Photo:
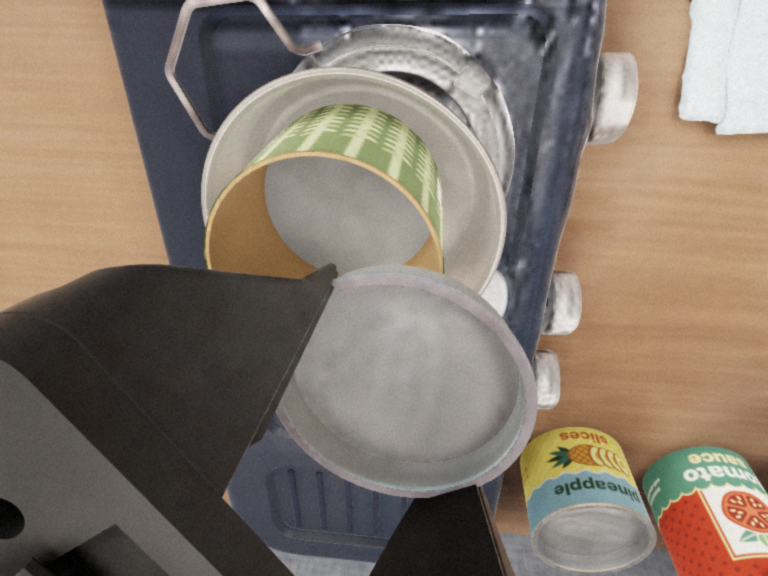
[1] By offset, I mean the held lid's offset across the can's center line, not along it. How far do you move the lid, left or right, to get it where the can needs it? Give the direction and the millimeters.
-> 26 mm left
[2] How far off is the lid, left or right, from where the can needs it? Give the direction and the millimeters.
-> 26 mm right
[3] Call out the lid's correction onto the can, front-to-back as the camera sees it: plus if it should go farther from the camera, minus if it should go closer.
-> -14 mm
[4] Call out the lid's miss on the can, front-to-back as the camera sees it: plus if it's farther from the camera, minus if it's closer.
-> +14 mm
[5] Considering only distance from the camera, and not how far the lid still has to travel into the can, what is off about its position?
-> It is too far from the camera
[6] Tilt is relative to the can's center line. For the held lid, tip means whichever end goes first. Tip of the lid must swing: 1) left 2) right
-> 1
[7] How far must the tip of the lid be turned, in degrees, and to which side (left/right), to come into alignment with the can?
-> 8 degrees, left
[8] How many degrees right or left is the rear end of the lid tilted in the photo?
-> 8° left.
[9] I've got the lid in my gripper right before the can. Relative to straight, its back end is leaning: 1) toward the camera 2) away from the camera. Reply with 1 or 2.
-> 1
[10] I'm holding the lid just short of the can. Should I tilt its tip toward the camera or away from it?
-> Toward the camera.
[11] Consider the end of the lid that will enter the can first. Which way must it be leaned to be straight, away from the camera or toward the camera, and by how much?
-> Toward the camera, 4°
